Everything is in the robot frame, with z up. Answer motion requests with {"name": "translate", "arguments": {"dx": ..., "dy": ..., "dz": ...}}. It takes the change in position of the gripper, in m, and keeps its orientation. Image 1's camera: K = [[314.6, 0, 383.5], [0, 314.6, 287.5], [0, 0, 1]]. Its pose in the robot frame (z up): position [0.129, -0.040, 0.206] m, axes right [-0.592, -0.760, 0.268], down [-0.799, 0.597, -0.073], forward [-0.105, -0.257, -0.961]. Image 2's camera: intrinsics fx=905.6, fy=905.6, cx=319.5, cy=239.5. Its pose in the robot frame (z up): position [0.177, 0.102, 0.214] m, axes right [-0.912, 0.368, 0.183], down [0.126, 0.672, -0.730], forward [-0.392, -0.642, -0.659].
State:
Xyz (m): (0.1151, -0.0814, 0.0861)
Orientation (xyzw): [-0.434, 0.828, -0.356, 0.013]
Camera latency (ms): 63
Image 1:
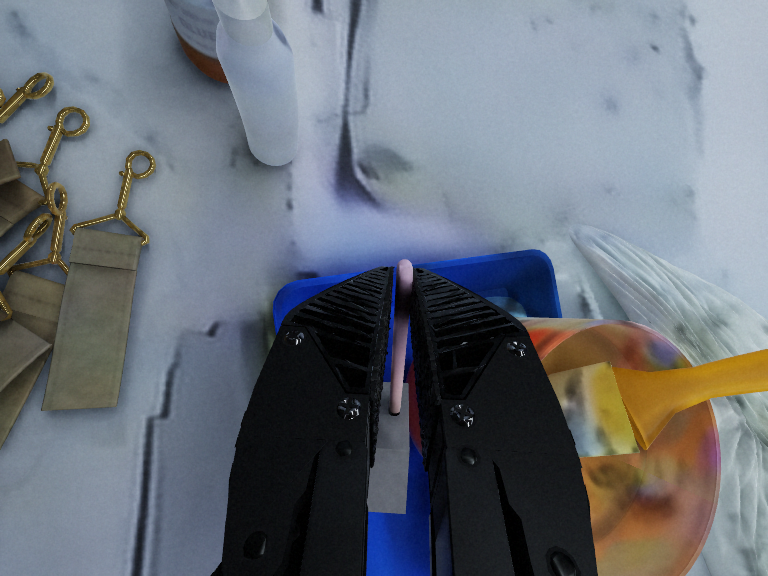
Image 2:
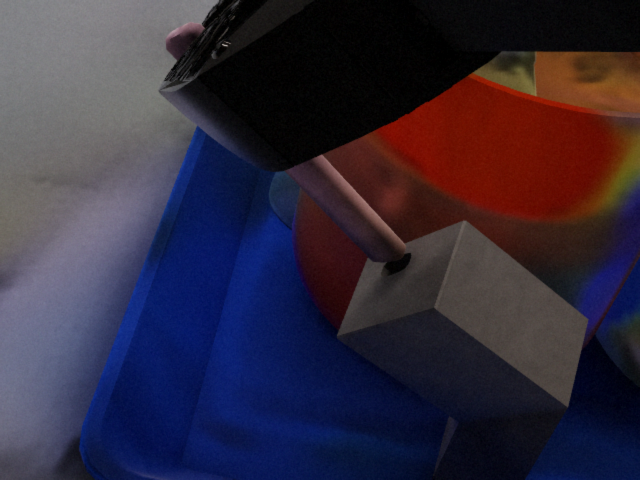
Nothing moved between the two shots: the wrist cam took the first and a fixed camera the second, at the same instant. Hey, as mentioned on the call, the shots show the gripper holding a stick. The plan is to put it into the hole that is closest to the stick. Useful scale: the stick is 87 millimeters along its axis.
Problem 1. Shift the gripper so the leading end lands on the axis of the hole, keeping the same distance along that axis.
{"name": "translate", "arguments": {"dx": 0.0006, "dy": -0.0006, "dz": -0.0014}}
